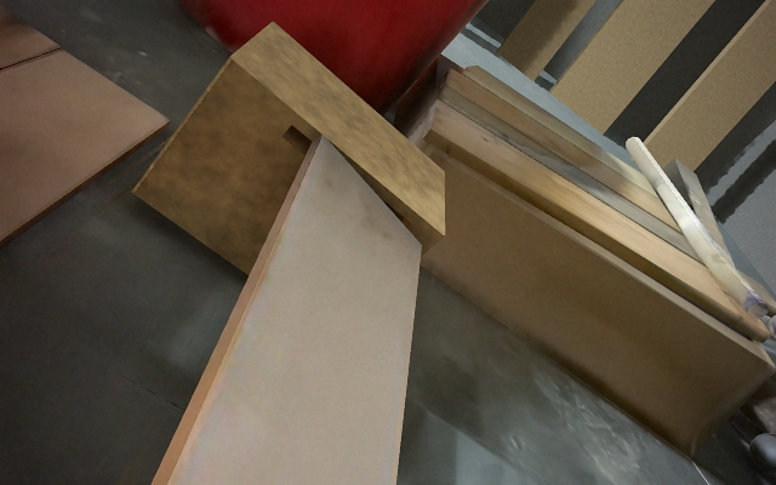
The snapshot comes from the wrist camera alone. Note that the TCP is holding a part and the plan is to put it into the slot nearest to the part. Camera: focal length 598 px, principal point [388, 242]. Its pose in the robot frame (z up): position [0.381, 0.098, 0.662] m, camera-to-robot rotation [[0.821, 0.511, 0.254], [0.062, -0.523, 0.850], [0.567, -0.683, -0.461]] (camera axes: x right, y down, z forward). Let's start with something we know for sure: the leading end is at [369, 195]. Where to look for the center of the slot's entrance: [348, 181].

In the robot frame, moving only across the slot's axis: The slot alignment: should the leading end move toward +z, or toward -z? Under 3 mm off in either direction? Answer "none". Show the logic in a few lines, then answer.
Move to the right ≈ -8.0 mm, along [0.94, -0.02, 0.34]
Move further from the camera ≈ -1.6 mm, along [0.34, -0.01, -0.94]
z: -8.0 × 0.34 + -1.6 × -0.94 = -1.2 mm
=> none
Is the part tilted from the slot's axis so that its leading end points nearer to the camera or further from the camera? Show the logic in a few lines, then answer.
If it were straight, the part would be seen about 27° from end-on
It's seen about 30° from end-on
Its rear end leans 30 - 27 = 3° further from the camera, so its leading end points nearer to the camera
=> nearer
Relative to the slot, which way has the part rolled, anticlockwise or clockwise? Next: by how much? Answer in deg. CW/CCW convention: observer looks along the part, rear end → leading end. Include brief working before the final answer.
Across its leading end, its midline runs from [317, 137] to [417, 247]
Matched to the slot, that would run from [308, 146] to [426, 240]
So it's rolled about 9° clockwise
=> 9° clockwise
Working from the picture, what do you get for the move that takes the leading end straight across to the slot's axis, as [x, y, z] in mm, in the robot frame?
[-8.1, 0.1, -1.2]
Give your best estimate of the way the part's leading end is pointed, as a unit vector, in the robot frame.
[0.01, 1.00, 0.05]
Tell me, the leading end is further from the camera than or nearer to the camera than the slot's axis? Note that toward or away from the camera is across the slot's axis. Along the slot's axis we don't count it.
further
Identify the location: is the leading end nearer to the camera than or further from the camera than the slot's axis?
further
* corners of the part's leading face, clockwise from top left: [312, 142], [322, 133], [422, 243], [411, 250]
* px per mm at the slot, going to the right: 2.9
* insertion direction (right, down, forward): [0.08, -0.51, 0.85]
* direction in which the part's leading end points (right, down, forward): [0.10, -0.56, 0.82]
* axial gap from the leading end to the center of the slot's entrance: 2.5 mm
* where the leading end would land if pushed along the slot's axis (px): [370, 191]
